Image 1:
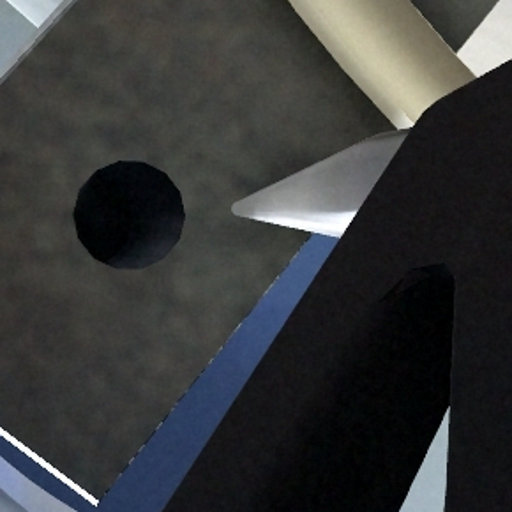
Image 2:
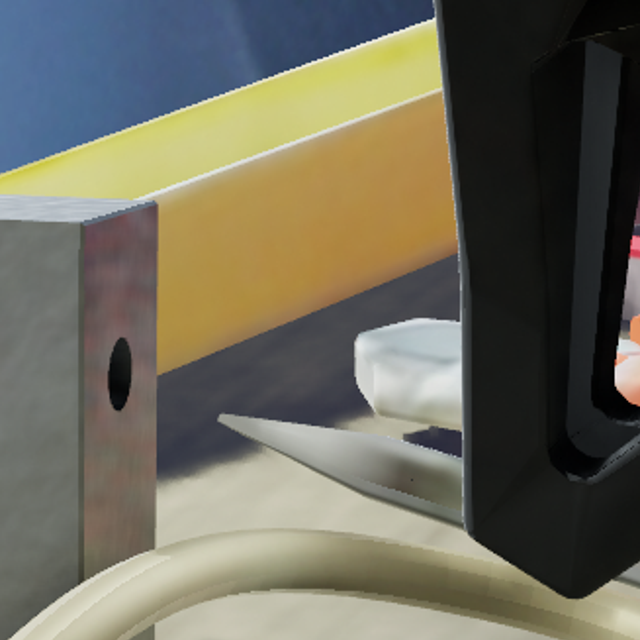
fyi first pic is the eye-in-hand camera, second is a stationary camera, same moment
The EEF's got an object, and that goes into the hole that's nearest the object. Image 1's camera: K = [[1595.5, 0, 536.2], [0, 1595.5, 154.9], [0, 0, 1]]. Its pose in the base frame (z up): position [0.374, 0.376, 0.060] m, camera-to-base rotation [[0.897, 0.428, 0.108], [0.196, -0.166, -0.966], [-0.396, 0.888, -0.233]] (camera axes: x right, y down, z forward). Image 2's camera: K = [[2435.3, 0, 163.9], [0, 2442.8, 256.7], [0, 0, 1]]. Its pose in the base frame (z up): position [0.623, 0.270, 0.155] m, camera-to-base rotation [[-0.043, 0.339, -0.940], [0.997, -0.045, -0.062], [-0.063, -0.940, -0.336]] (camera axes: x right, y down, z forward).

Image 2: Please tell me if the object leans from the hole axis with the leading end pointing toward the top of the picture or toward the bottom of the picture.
Up
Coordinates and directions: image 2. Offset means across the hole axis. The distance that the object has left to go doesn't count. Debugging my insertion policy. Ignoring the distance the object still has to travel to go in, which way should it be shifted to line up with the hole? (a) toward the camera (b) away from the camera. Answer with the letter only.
b
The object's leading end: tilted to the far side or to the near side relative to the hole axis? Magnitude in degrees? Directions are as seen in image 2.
Far side, 7 deg
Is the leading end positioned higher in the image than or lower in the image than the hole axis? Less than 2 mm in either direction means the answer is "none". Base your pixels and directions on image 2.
Lower
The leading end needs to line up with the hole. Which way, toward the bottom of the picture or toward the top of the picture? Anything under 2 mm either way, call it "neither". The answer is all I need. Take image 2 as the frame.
Up
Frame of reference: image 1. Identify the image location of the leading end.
(237, 208)
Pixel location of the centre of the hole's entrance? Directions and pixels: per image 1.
(130, 215)
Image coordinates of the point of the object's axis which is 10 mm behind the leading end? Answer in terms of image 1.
(309, 199)
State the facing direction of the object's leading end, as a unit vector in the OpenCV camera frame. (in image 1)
[-0.63, 0.09, 0.77]
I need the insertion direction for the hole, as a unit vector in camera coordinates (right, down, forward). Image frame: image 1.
[-0.42, 0.05, 0.91]
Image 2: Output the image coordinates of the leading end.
(220, 417)
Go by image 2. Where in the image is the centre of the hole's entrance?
(120, 374)
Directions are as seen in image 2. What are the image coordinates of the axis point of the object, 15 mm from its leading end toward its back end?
(339, 455)
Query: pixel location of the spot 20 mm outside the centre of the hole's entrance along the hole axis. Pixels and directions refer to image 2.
(286, 384)
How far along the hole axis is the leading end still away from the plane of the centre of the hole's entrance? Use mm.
13 mm
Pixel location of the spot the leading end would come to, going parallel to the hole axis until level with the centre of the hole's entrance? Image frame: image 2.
(109, 410)
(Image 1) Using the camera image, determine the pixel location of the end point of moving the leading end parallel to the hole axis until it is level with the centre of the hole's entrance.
(196, 211)
